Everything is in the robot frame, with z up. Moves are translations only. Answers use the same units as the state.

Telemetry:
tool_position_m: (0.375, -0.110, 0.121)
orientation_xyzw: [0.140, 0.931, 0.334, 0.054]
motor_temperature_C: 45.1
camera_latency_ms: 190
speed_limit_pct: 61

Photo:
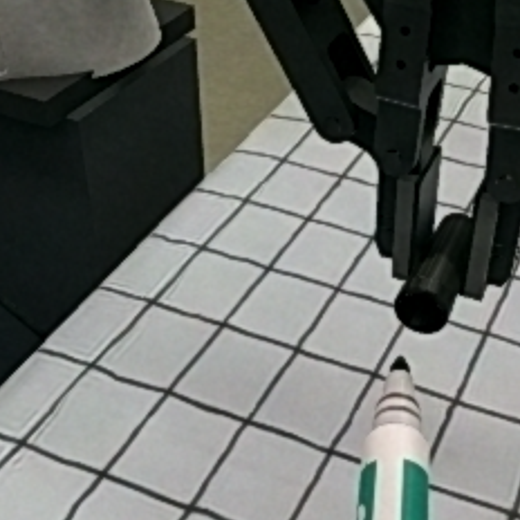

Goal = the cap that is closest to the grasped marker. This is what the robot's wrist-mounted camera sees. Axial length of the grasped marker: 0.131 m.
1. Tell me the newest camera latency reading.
190 ms
